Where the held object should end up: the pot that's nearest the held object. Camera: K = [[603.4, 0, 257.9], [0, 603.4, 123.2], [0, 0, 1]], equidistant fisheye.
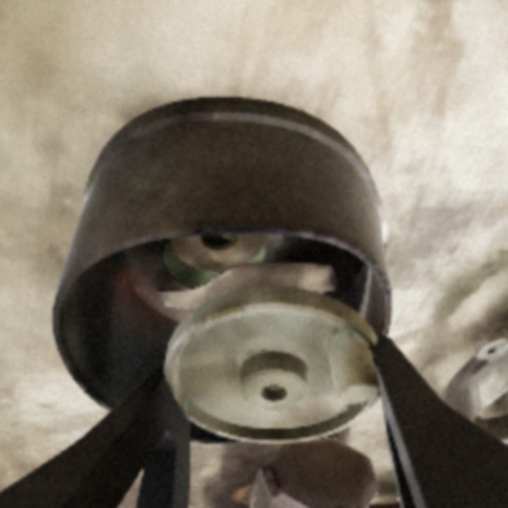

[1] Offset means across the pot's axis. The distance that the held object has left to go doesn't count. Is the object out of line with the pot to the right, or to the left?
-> right
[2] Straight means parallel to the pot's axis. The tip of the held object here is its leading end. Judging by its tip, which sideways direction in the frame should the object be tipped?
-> Left
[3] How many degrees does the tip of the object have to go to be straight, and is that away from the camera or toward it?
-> 5°, toward the camera
